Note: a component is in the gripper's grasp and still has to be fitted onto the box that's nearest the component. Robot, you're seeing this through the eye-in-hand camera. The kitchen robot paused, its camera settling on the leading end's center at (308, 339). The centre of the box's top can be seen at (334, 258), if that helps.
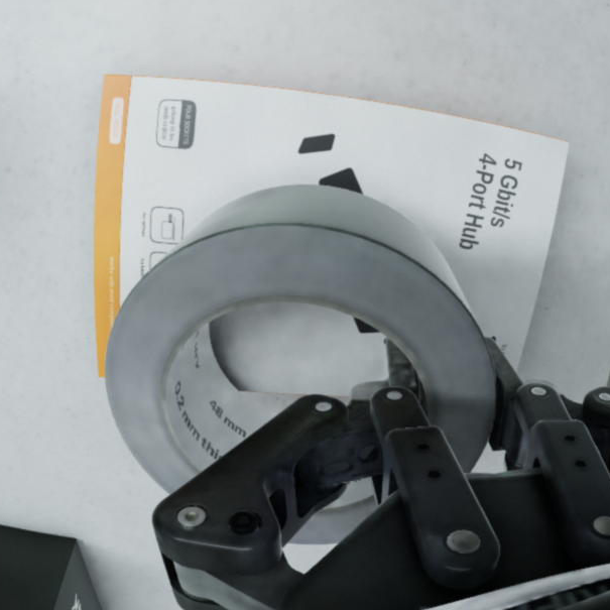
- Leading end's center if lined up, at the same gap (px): (341, 271)
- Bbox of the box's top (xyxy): [97, 72, 570, 398]

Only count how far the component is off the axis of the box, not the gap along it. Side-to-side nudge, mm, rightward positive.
19.7 mm

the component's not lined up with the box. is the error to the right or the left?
to the left
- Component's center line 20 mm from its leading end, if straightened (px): (313, 364)
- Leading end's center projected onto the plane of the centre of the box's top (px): (304, 321)

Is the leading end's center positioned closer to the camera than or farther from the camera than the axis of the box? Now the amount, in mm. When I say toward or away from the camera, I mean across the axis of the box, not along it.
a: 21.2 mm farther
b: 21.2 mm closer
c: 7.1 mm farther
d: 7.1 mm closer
a

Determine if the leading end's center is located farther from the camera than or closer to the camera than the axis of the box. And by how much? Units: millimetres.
21.2 mm farther
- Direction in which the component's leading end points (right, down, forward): [0.03, -0.34, 0.94]

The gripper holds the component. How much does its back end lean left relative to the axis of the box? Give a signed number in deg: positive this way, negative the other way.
11
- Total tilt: 11°
